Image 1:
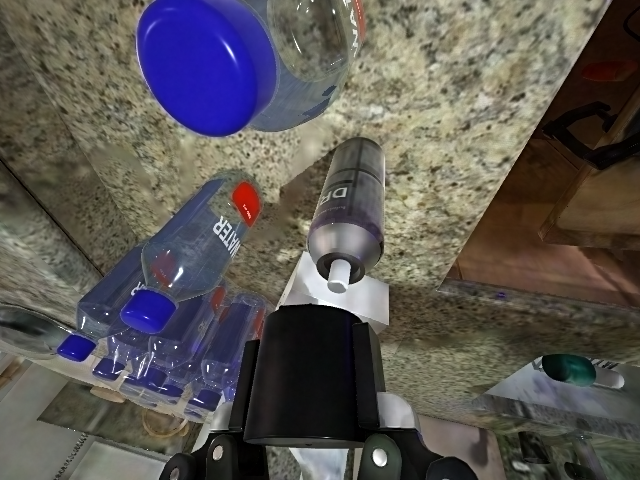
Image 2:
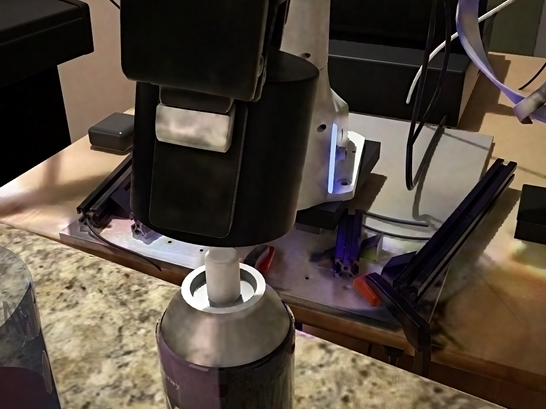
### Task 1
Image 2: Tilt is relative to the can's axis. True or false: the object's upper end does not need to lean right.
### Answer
true

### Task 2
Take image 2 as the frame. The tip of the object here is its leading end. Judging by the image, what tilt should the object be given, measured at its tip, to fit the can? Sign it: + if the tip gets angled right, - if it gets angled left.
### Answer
9°

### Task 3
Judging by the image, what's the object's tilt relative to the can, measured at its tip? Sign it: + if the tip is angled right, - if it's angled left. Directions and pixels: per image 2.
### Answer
-9°

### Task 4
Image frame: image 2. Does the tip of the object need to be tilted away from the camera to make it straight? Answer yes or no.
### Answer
yes

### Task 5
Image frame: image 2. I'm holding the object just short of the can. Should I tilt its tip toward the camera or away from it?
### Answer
Away from the camera.

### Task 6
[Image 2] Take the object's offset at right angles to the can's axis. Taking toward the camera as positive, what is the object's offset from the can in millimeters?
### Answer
9.3 mm

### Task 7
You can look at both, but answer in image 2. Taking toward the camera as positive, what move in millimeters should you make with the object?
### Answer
-9.3 mm

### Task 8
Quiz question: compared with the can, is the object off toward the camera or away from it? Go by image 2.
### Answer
Toward it

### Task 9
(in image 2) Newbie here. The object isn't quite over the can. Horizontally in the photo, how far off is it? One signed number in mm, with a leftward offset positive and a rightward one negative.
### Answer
+1.6 mm

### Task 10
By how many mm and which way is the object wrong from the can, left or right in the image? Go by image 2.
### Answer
1.6 mm left

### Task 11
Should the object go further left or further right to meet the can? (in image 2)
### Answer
right
